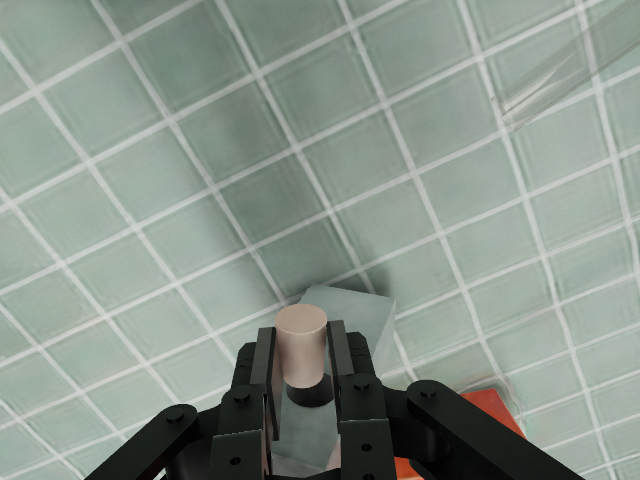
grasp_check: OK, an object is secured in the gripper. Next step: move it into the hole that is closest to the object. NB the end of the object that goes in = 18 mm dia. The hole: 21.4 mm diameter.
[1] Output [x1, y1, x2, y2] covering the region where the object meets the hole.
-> [230, 300, 410, 480]
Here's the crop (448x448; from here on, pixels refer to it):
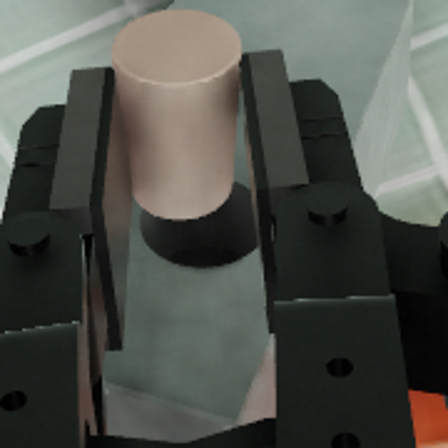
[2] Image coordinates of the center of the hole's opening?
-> (203, 220)
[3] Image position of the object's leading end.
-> (181, 185)
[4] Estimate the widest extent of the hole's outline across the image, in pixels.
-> 129
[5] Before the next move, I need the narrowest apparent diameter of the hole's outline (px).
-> 91
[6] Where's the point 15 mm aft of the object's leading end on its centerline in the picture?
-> (178, 109)
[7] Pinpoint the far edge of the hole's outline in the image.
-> (202, 176)
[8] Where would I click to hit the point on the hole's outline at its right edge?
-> (268, 217)
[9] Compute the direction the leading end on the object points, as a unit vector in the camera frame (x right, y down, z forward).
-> [0.01, 0.89, 0.46]
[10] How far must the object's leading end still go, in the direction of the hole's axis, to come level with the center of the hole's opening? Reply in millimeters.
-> 13.9 mm
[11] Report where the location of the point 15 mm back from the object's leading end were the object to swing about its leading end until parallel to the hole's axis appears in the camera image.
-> (179, 108)
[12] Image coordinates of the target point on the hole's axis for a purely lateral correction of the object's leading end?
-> (202, 154)
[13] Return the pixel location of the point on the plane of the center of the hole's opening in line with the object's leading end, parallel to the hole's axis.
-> (184, 251)
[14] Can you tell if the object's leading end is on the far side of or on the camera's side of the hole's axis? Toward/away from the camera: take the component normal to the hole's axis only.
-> camera's side
